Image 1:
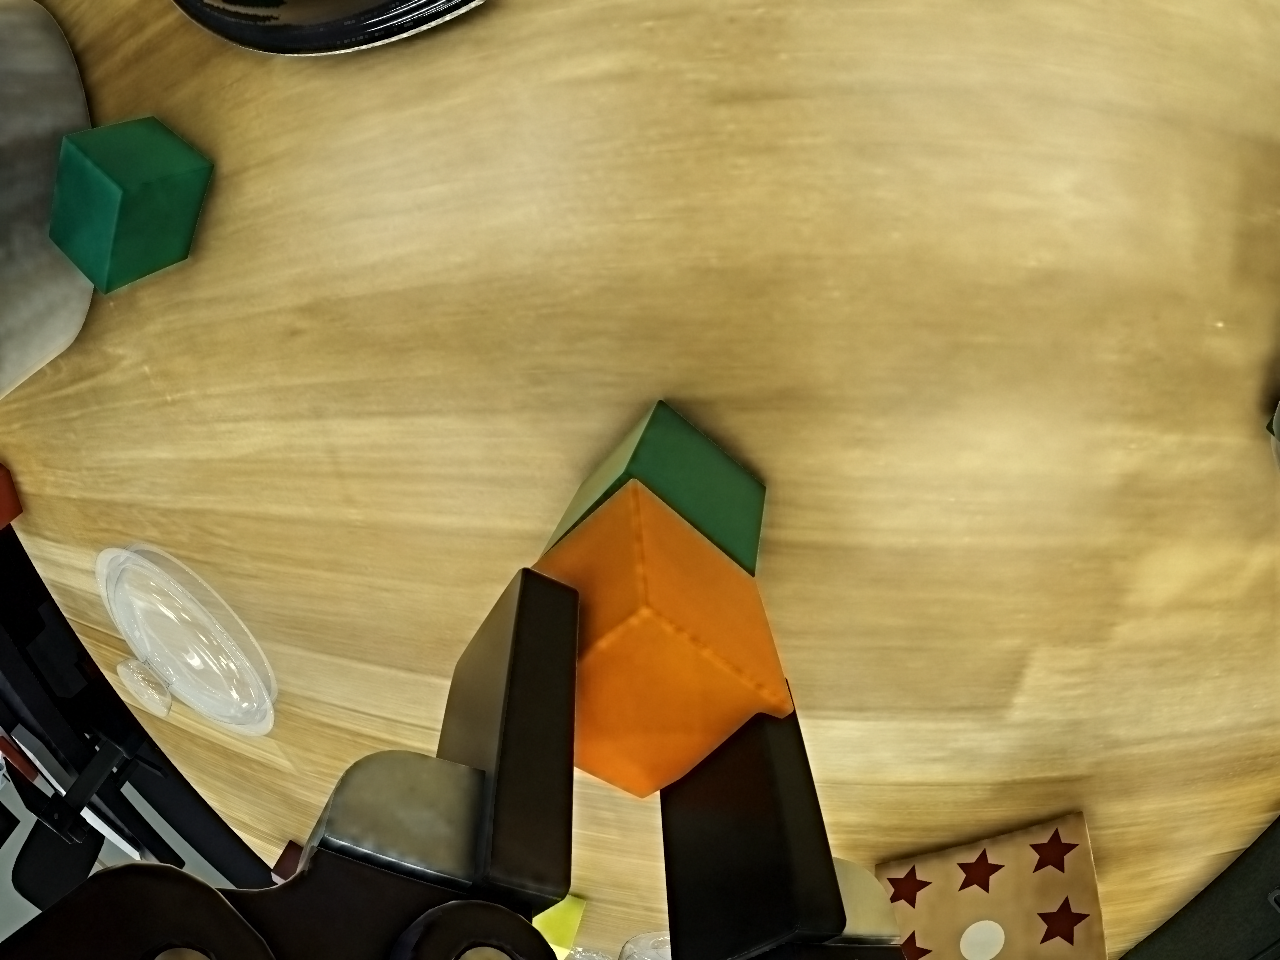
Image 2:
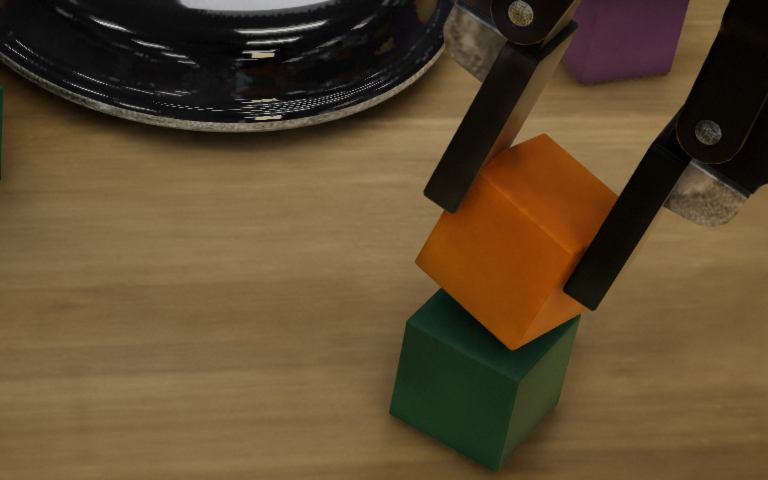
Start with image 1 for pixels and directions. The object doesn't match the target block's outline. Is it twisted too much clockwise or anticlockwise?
clockwise
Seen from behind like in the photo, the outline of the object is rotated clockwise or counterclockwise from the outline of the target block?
clockwise
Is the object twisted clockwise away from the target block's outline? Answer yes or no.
Yes
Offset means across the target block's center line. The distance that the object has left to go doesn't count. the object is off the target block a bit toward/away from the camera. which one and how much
toward, 2.2 mm
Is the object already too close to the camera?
Yes
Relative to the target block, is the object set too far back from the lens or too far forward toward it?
Too far forward toward the lens, 2.2 mm.
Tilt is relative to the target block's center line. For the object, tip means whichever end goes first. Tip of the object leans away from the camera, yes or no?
Yes
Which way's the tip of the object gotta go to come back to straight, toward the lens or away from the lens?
Toward
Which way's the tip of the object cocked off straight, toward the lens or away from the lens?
Away
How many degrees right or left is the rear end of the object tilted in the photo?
16° right.
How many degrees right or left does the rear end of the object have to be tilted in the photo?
16° left.
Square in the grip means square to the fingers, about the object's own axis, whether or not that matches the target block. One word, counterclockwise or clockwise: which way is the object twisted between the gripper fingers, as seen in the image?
clockwise
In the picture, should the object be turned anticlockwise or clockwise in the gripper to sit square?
anticlockwise
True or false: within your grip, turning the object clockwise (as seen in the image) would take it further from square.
True
